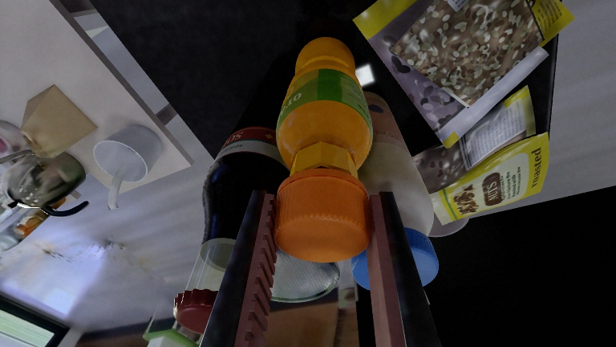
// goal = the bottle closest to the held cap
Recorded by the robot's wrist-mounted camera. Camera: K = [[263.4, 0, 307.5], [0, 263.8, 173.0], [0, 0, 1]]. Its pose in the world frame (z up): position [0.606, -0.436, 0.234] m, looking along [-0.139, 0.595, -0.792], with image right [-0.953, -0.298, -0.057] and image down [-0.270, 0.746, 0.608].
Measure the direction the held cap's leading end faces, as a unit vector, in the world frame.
[0.06, -0.17, -0.98]
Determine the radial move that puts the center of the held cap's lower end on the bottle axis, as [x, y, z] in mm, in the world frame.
[-0.2, -0.2, 0.0]
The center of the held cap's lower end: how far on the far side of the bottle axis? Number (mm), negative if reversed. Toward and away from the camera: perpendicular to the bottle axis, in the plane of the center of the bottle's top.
0
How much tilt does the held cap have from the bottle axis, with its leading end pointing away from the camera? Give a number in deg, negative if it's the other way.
-10
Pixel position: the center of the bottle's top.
(322, 192)
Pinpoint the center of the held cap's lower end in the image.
(322, 199)
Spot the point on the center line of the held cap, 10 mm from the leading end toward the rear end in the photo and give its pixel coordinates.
(321, 223)
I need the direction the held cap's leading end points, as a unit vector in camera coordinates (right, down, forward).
[0.05, -0.74, 0.67]
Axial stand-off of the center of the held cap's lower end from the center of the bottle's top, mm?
3 mm
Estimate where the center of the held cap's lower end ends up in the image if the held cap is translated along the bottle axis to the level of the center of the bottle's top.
(322, 192)
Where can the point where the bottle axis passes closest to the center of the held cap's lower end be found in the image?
(322, 198)
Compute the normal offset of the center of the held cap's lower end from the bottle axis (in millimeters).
0
